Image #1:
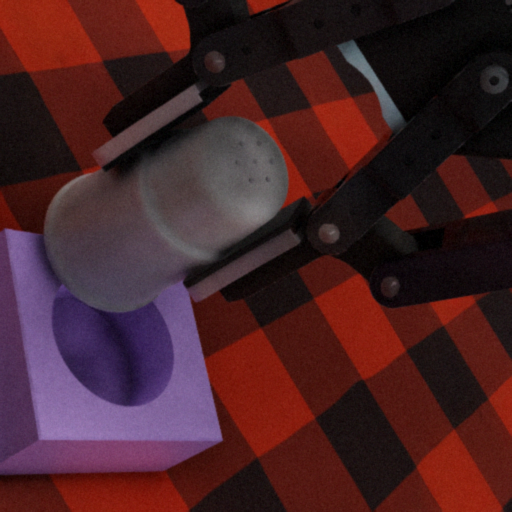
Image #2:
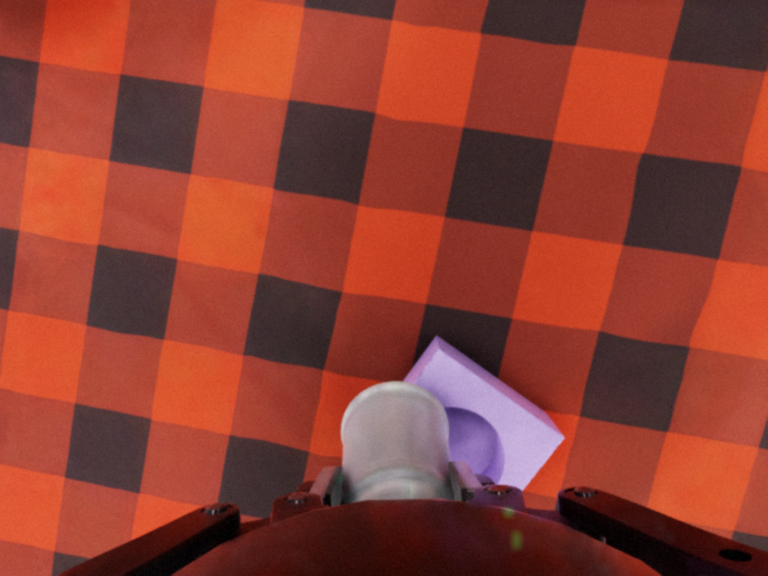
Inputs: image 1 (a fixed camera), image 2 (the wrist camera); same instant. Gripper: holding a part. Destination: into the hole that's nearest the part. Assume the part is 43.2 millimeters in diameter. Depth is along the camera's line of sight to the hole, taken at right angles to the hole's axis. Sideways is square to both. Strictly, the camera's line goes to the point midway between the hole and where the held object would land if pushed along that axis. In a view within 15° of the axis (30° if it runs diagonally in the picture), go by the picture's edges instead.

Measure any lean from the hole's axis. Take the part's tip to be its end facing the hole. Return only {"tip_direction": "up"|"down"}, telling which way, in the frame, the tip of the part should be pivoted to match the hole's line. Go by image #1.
{"tip_direction": "down"}
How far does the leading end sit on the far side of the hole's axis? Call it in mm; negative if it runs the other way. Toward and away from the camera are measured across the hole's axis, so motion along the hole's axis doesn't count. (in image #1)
13.9
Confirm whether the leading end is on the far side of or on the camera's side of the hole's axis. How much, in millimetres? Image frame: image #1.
Far side, 13.9 mm
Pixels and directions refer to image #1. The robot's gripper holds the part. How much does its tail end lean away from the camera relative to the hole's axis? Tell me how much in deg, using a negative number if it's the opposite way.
-13
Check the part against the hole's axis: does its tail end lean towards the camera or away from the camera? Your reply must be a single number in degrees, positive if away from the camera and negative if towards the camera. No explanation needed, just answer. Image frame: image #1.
-13
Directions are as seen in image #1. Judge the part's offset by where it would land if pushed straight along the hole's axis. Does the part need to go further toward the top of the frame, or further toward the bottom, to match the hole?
Further toward the bottom
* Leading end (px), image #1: (108, 243)
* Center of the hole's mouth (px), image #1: (115, 336)
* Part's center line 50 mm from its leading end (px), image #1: (203, 190)
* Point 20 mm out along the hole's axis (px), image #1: (157, 308)
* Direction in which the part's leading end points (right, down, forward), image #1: [-0.61, 0.27, 0.75]
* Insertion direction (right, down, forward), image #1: [-0.68, 0.44, 0.59]
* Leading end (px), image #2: (394, 427)
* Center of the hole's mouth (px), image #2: (451, 458)
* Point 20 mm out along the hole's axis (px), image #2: (454, 482)
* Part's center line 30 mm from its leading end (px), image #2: (397, 478)
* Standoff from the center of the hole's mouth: 6.2 mm
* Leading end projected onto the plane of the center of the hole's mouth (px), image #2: (395, 422)
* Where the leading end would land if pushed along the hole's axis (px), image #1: (95, 252)
